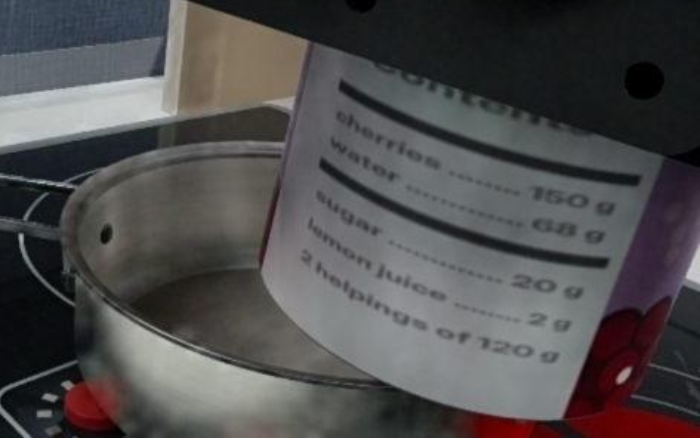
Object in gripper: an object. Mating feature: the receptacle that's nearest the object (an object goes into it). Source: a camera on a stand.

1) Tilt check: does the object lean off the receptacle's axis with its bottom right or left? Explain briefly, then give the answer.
Bottom at [446, 296]
30 mm back along its center line: [498, 131]
If it were straight, that would be at [482, 126]
The difference has a component of 16.7 px right
At about 6.65 px/mm, that's 16.7 / 6.65 = 2.5 mm
Its upper end leans asin(2.5 / 30) = 5° that way, so its bottom points left
Answer: left
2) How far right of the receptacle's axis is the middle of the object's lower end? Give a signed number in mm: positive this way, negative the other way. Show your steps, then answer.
Bottom at [446, 296], receptacle at [322, 234]
Gap along the axis ≈ 2.8 mm
Pushed straight in, it lands at [442, 310]
Its miss has a component of 132.2 px right
Scale that way ≈ 5.68 px/mm
Offset = 132.2 / 5.68 = 23.3 mm
Answer: 23.3
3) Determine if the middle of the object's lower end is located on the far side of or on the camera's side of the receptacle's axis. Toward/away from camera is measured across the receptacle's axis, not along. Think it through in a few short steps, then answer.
Bottom at [446, 296], receptacle at [322, 234]
Gap along the axis ≈ 2.8 mm
Pushed straight in, it lands at [442, 310]
Its miss has a component of 50.3 px towards the camera
Scale that way ≈ 2.48 px/mm
Offset = 50.3 / 2.48 = 20.3 mm
Answer: camera's side
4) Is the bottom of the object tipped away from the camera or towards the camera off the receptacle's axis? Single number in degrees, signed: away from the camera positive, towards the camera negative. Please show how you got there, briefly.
If it were straight, the object would be seen about 63° from end-on
It's seen about 63° from end-on
Its upper end leans 63 - 63 = 0°
Answer: 0
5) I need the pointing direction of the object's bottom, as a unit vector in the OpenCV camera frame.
[-0.19, 0.91, 0.37]
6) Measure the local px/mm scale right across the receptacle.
5.3
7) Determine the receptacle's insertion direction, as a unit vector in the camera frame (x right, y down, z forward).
[-0.11, 0.93, 0.34]
